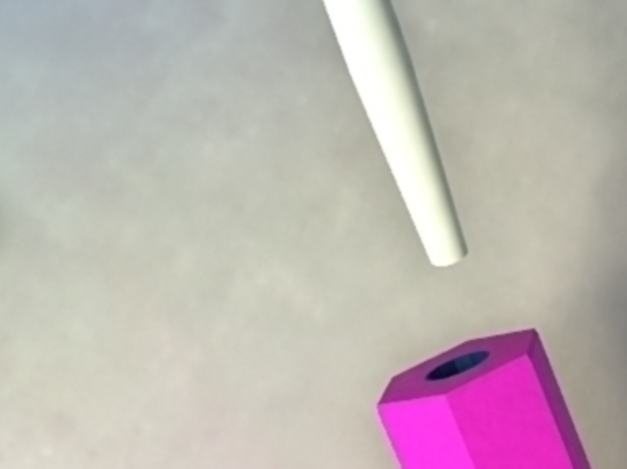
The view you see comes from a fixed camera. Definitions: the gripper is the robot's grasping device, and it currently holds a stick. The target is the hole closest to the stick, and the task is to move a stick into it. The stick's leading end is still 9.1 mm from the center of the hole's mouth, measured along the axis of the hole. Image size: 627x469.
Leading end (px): (451, 260)
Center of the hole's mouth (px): (457, 365)
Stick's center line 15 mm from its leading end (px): (392, 98)
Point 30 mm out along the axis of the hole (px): (321, 35)
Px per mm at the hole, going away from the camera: 2.7
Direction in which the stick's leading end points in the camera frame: [0.27, 0.82, 0.50]
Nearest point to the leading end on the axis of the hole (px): (417, 269)
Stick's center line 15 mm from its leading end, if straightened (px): (383, 91)
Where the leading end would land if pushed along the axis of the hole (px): (490, 358)

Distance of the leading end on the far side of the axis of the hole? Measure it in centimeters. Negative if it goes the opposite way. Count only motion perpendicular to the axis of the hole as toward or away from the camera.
-0.20

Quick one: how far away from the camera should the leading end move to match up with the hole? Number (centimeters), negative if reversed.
0.20

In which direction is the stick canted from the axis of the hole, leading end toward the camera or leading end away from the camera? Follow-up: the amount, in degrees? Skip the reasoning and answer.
Away, 15.0°

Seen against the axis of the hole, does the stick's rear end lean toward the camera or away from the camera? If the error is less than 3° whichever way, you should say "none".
Toward

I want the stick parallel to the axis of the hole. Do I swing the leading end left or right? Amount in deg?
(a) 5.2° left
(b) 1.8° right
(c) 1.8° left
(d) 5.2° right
b

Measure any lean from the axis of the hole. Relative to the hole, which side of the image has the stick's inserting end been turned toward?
Left
